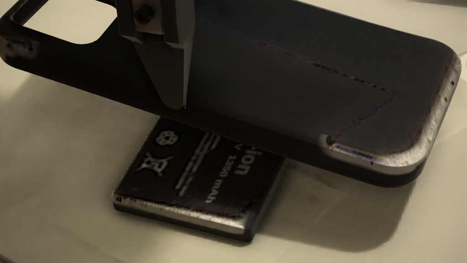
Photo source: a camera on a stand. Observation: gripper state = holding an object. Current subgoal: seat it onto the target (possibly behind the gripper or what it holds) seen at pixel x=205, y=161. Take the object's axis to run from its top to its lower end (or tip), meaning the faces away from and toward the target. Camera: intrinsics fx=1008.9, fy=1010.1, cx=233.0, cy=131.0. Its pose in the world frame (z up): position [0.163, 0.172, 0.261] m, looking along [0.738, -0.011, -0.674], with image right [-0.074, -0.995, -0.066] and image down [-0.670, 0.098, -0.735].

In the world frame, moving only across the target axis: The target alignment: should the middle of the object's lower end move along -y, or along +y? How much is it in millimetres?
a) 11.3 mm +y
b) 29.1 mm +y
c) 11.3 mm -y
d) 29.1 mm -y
a
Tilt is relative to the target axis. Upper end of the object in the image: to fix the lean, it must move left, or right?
left
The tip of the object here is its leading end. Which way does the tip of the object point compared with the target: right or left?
Left
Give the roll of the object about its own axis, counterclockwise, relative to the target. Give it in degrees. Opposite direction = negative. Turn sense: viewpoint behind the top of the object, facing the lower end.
0
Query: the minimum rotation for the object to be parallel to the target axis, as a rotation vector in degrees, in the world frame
[-9, 0, 0]
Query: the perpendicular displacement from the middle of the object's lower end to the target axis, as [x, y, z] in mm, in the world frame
[-24.4, 11.3, 0.0]
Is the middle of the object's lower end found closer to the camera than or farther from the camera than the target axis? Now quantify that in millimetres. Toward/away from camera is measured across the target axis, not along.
24.3 mm farther
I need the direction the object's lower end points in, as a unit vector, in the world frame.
[0.01, 0.15, -0.99]
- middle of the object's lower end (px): (227, 67)
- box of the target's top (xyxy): [107, 102, 298, 230]
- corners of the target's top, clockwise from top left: (166, 102), (298, 129), (250, 230), (107, 195)
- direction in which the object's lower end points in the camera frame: [-0.09, 0.74, 0.67]
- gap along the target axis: 22.9 mm
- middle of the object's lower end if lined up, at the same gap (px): (199, 114)
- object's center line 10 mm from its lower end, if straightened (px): (225, 45)
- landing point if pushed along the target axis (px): (231, 114)
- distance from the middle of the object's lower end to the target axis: 26.9 mm
